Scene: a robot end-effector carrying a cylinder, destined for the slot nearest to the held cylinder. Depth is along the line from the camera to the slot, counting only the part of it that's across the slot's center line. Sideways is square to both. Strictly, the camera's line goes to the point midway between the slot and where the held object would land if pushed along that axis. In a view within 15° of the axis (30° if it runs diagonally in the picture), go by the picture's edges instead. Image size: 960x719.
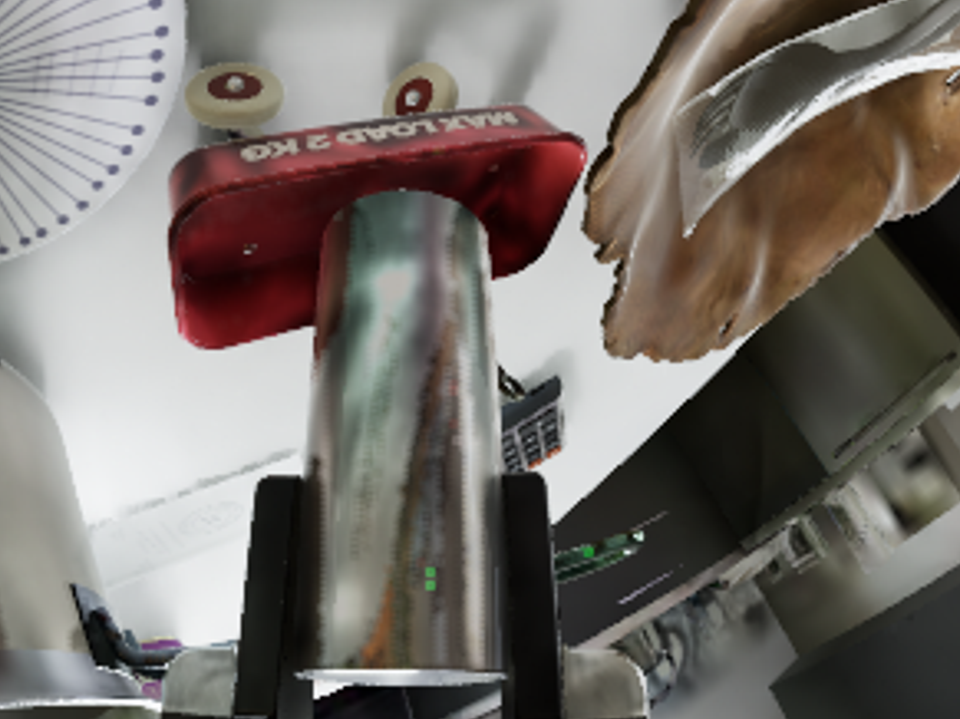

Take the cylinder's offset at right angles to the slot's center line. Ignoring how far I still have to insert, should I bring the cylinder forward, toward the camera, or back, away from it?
I should bring it back.
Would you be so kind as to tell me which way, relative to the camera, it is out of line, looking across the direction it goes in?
Toward the camera
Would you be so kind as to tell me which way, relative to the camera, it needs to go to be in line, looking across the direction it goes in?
Away from the camera
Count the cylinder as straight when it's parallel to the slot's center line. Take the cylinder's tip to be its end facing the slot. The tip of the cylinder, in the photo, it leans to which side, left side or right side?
right
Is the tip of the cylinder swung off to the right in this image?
Yes.
